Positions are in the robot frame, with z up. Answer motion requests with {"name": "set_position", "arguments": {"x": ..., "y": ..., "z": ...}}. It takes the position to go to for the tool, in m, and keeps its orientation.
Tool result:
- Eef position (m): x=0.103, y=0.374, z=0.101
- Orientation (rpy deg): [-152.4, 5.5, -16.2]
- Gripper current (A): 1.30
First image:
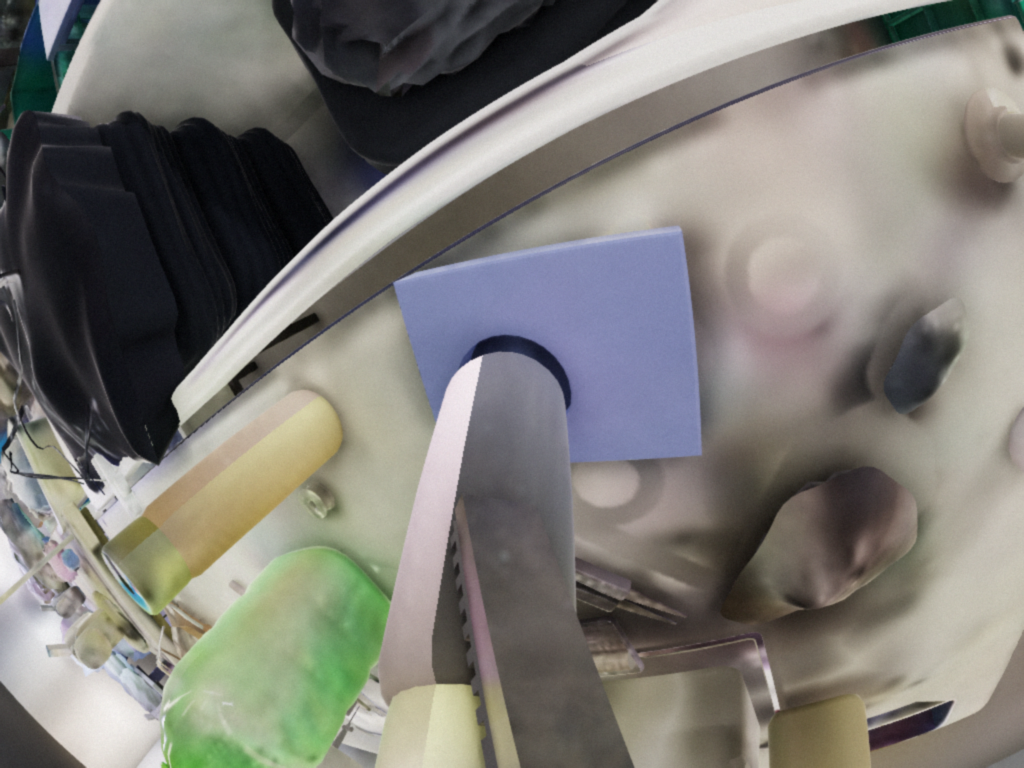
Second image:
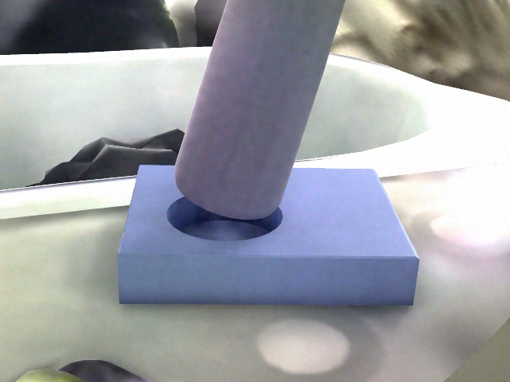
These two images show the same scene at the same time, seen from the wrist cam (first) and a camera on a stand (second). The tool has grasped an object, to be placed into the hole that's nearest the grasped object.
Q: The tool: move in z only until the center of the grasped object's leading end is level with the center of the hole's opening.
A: {"name": "set_position", "arguments": {"x": 0.103, "y": 0.374, "z": 0.093}}
